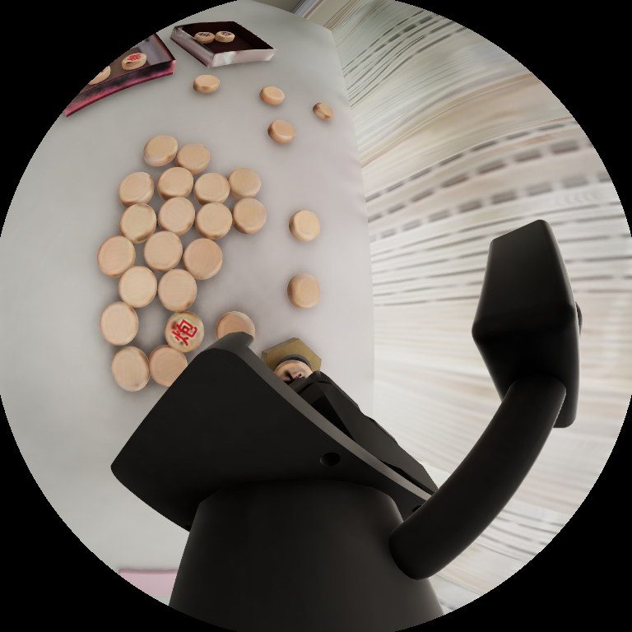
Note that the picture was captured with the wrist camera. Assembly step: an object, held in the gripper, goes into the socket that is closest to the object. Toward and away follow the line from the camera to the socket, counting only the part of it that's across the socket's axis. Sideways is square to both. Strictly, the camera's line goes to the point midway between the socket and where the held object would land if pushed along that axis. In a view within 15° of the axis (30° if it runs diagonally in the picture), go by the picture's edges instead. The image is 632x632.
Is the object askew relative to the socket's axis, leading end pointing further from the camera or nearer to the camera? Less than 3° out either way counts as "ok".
Further

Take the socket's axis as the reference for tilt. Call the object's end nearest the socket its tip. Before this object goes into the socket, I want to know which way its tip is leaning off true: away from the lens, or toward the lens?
Away from the lens

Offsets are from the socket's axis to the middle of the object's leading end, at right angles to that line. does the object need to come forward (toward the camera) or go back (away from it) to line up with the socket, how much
back, 6.8 mm

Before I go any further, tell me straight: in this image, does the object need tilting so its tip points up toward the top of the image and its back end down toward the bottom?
No

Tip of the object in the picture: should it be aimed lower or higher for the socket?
lower

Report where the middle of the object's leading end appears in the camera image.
(291, 377)

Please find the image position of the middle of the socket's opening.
(293, 374)

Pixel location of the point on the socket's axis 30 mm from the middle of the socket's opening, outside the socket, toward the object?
(315, 384)

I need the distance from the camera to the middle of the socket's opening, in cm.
17.2 cm

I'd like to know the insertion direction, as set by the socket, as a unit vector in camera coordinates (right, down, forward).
[-0.56, 0.01, 0.83]

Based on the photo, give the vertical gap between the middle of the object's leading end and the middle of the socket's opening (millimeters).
10.5

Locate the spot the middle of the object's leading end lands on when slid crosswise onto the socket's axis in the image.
(300, 378)

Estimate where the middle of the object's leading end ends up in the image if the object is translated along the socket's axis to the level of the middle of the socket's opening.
(285, 374)
